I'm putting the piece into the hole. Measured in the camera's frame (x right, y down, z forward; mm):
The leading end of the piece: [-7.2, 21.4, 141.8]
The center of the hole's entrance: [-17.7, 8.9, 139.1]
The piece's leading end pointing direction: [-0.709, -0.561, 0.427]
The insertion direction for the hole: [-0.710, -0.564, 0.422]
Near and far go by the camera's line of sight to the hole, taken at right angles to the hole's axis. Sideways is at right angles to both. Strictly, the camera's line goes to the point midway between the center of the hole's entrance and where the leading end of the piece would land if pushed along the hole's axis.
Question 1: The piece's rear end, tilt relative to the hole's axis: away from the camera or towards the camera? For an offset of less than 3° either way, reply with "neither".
neither

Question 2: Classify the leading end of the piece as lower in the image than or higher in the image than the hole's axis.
lower

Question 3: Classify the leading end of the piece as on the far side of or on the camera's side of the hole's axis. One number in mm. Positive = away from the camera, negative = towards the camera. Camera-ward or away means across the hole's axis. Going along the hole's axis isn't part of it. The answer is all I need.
10
